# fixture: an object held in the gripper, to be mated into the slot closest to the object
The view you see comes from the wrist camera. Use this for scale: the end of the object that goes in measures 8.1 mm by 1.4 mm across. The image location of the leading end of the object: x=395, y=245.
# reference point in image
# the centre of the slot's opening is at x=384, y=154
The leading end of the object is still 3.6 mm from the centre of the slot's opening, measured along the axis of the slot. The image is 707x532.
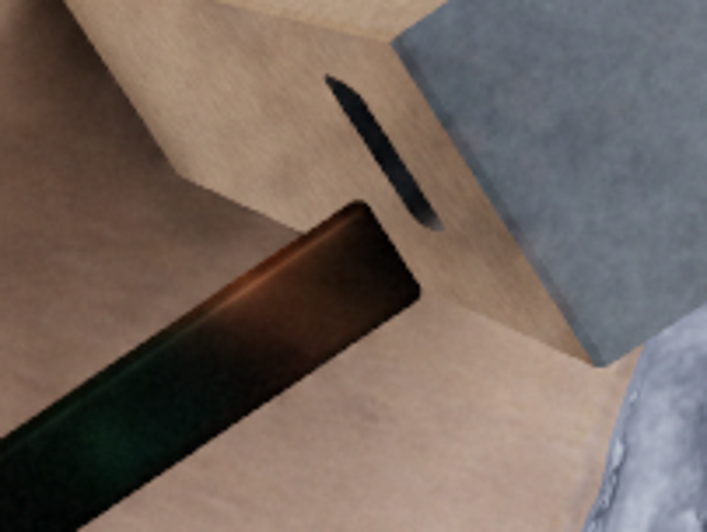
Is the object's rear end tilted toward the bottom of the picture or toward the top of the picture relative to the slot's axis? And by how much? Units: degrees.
0.8 degrees down
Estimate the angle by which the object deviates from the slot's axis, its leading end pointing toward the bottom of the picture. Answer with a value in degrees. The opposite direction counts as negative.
-0.8
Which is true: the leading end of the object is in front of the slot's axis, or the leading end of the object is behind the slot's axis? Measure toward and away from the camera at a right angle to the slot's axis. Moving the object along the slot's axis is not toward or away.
In front
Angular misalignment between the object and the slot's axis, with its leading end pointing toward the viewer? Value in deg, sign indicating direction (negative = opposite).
1.1
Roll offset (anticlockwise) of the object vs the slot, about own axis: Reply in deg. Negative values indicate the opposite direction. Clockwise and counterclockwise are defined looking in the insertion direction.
-1.2
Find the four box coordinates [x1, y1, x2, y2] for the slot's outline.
[325, 74, 444, 232]
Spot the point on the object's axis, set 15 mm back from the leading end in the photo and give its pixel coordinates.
x=200, y=380
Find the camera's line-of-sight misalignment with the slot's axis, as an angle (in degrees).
76.5
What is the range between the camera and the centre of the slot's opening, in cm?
18.0 cm
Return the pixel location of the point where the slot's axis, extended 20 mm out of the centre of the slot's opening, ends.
x=128, y=327
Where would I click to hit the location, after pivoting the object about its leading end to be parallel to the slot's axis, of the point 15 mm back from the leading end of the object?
x=198, y=377
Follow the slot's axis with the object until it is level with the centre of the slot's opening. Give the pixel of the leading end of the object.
x=444, y=212
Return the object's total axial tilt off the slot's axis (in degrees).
1.4
